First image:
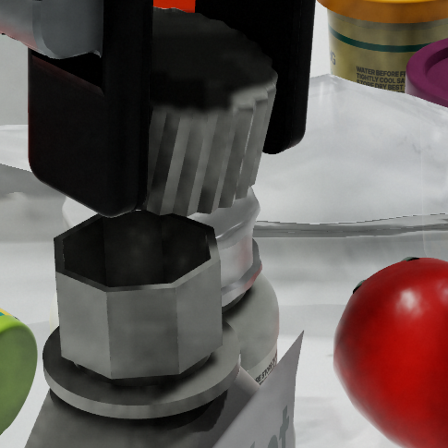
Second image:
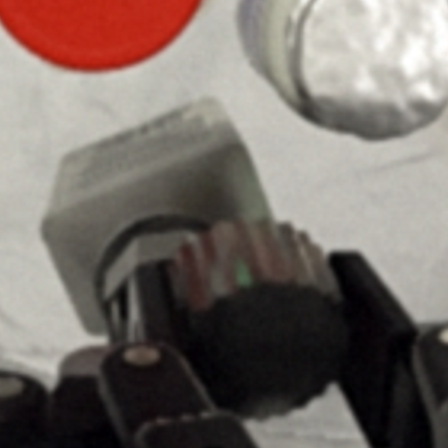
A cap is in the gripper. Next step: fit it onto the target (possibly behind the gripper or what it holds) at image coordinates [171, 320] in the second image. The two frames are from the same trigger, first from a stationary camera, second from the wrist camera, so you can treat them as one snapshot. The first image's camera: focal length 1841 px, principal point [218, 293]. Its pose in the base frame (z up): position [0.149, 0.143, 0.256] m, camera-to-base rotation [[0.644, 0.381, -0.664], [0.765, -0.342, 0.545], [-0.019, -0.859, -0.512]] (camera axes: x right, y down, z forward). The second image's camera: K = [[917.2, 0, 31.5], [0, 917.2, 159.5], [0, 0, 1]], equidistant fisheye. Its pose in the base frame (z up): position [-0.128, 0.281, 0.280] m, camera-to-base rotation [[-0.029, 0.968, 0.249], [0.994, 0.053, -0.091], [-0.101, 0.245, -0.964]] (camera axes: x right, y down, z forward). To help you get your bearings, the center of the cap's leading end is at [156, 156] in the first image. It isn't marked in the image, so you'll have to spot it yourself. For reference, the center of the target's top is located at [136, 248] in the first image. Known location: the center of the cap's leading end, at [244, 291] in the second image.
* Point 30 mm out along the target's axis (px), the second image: [179, 393]
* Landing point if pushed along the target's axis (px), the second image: [239, 275]
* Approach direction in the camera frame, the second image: [0.10, -0.25, 0.96]
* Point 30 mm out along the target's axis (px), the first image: [128, 73]
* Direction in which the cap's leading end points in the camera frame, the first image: [-0.19, 0.78, 0.60]

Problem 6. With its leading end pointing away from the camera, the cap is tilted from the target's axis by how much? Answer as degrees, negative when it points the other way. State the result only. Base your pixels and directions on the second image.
-14
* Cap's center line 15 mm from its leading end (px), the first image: [173, 77]
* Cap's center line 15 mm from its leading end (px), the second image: [259, 342]

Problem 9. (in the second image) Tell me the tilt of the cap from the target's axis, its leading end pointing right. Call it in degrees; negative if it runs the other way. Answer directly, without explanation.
-1

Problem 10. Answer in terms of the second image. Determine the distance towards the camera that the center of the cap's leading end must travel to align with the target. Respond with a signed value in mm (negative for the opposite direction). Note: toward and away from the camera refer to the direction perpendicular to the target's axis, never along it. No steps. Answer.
-6.4

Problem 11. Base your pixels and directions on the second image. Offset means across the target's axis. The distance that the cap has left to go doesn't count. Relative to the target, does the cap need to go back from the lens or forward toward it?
Back from the lens, 6.4 mm.
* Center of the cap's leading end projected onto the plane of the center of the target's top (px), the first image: [158, 201]
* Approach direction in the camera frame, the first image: [0.02, 0.86, 0.51]

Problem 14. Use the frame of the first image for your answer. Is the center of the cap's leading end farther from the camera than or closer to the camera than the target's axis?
Farther

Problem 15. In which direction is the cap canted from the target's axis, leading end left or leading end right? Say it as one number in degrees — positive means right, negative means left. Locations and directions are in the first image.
-12
